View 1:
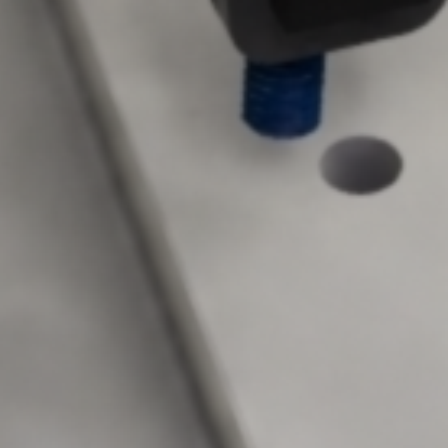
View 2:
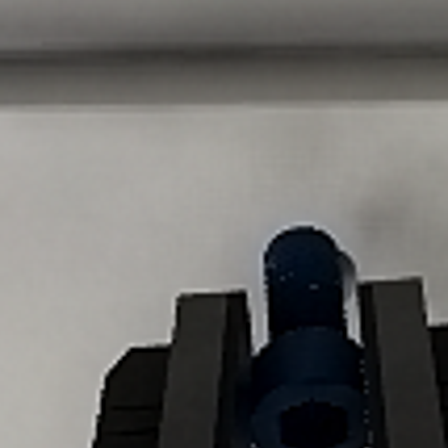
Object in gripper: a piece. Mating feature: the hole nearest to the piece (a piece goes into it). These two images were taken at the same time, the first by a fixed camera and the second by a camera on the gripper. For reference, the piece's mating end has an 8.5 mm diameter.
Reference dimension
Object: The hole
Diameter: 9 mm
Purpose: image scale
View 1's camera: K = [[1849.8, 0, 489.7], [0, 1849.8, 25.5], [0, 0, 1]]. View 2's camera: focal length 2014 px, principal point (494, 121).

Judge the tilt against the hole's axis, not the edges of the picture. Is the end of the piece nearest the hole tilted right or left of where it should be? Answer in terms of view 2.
left
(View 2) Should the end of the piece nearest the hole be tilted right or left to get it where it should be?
right
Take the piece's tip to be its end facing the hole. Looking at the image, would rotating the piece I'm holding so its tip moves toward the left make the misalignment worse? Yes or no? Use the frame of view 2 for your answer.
Yes
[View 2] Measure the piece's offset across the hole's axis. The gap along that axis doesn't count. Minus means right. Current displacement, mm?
2.6 mm
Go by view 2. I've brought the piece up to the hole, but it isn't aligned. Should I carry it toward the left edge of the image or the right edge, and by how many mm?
The right edge, 2.6 mm
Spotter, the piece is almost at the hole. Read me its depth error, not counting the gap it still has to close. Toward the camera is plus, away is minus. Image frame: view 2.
+8.4 mm
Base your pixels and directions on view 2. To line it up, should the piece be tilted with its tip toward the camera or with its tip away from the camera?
Tilt it 4.5° with its tip away from the camera.
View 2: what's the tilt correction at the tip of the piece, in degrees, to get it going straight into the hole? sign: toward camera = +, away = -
-4.5°
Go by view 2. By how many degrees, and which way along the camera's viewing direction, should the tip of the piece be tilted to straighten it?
4.5° away from the camera
